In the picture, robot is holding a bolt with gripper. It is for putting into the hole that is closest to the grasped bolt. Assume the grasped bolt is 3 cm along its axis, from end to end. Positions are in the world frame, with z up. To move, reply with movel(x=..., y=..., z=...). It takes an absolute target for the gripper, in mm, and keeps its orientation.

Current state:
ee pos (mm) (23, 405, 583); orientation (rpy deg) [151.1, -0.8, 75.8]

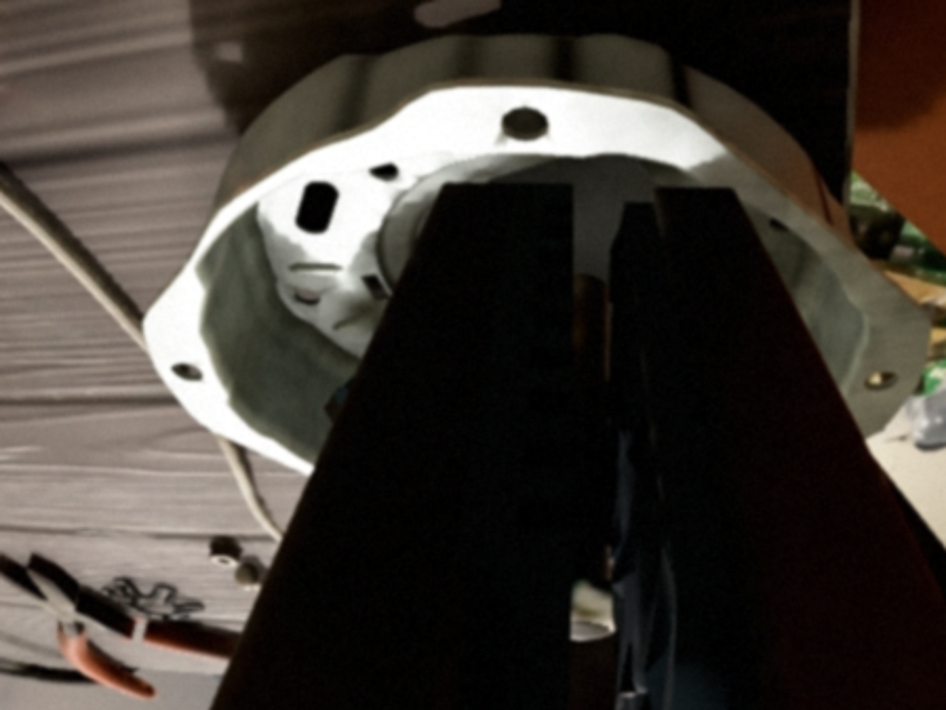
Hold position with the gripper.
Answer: movel(x=23, y=405, z=583)

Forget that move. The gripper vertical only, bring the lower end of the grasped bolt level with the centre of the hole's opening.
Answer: movel(x=23, y=405, z=566)
